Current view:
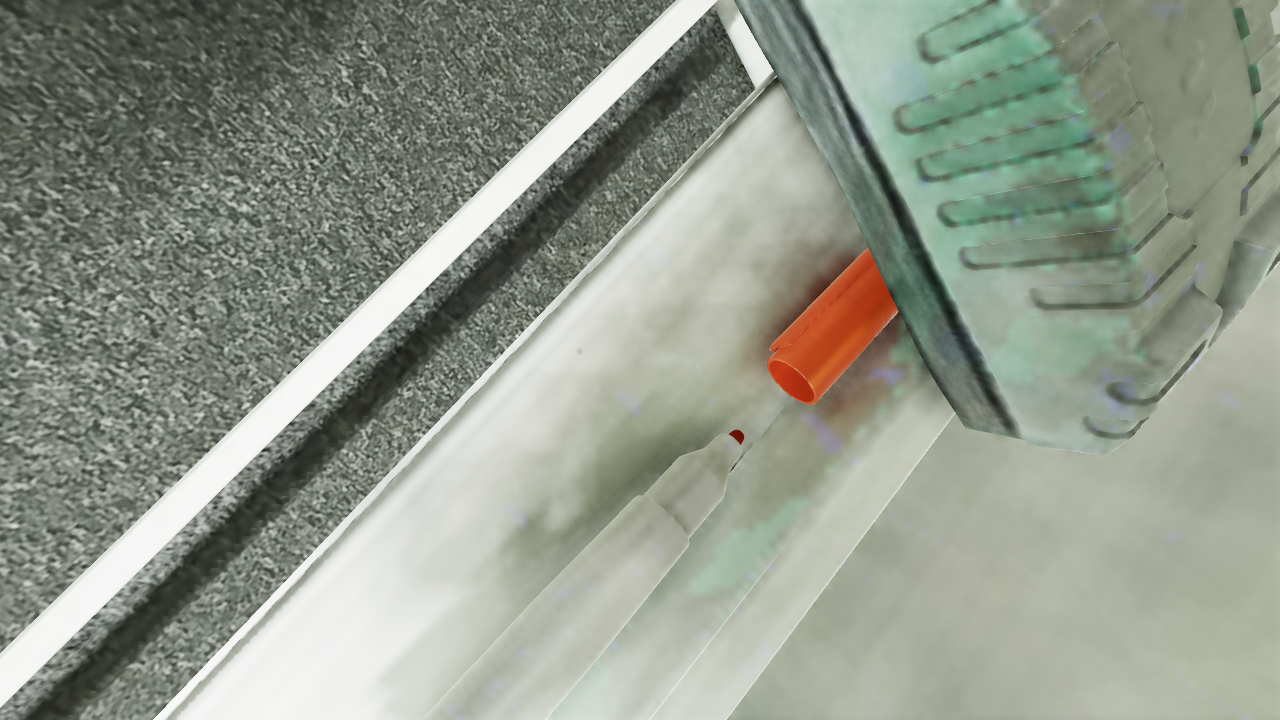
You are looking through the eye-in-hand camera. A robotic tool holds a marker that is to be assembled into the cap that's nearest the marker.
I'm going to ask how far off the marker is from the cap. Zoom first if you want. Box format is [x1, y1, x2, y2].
[630, 290, 870, 530]
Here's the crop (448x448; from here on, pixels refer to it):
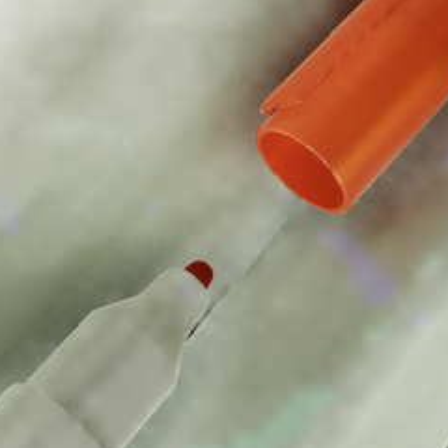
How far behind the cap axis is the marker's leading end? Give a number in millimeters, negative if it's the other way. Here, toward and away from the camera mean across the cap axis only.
0.3
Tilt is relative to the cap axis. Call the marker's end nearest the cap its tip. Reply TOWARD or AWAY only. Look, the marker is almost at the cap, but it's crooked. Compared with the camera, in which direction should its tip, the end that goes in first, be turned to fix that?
TOWARD
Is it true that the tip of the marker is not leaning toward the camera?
Yes
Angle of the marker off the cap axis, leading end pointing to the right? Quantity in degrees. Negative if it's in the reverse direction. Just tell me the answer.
-2
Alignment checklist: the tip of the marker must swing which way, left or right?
right
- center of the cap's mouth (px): (301, 170)
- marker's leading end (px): (206, 266)
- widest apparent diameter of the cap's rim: 106 px
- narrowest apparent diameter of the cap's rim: 41 px
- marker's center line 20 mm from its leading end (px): (111, 372)
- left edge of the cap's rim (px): (262, 135)
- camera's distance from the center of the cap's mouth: 16.9 cm
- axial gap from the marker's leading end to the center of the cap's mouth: 18.8 mm
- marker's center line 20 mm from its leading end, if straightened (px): (102, 375)
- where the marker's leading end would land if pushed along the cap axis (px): (299, 170)
